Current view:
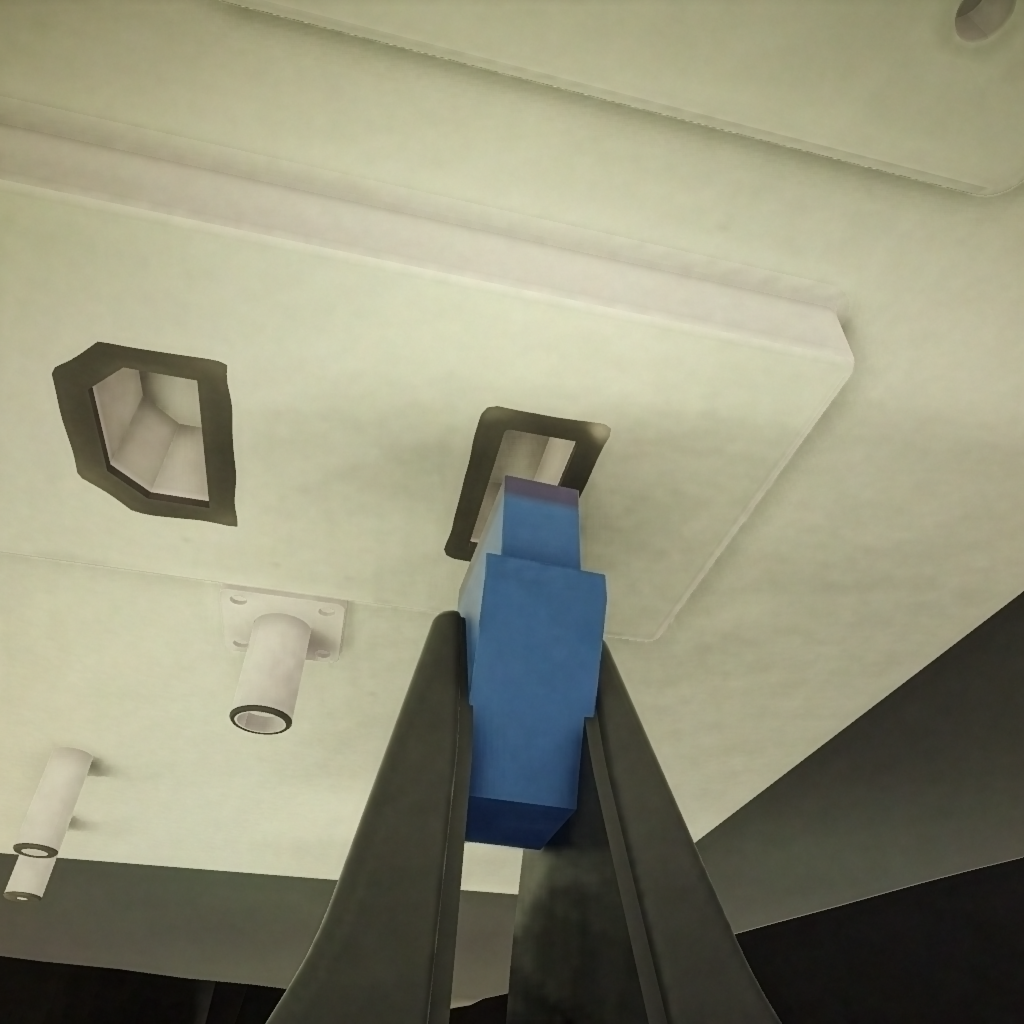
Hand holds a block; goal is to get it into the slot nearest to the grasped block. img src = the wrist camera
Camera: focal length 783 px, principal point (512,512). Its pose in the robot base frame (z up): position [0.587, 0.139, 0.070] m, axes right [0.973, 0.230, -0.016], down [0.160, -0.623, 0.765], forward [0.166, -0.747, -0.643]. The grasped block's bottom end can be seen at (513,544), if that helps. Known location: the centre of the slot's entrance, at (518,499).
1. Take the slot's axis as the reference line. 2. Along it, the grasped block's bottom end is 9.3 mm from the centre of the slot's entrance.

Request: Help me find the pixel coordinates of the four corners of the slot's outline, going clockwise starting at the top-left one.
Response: (505,428), (580,441), (530,557), (466,547)
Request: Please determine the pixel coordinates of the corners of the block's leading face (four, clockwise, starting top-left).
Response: (505,474), (579,489), (520,601), (458,590)
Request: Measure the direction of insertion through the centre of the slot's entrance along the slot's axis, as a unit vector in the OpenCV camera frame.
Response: [0.02, -0.77, 0.64]
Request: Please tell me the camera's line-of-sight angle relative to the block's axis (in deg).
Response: 53 deg
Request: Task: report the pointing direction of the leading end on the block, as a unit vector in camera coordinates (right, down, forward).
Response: [0.03, -0.77, 0.64]
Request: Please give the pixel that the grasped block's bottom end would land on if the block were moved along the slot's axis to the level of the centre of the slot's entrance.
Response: (515,472)
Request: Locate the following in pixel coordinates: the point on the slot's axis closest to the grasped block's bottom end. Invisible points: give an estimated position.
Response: (518,570)
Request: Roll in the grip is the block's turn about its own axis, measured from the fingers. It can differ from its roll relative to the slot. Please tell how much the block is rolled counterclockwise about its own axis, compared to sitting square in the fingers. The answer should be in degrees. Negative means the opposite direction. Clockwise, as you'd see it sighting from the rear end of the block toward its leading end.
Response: -2
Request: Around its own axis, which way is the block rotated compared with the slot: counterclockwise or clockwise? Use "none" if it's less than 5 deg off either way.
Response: none
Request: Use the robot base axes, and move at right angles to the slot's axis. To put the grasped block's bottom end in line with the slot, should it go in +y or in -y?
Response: -y
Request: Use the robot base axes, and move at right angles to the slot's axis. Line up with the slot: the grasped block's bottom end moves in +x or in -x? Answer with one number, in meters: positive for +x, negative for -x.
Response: 0.001
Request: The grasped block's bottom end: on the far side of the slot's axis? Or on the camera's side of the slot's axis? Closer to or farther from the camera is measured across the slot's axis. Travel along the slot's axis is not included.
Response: Camera's side
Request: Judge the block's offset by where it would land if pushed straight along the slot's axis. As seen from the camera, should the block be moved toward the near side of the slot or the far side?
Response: far
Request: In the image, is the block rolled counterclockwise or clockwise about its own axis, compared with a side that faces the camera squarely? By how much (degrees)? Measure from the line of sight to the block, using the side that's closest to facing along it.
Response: Clockwise, 14 deg
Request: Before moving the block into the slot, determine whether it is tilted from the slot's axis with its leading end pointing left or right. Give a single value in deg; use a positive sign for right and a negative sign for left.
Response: 1
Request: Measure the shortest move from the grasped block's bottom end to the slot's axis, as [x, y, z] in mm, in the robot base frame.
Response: [1.4, -3.9, 0.0]
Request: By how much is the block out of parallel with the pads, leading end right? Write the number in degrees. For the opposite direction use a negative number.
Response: -1
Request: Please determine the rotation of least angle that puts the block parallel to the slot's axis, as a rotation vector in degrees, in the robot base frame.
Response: [-1, 1, 0]
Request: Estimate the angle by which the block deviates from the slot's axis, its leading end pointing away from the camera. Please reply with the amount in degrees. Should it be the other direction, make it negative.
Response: 0
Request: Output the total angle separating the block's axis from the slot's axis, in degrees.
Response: 1 deg
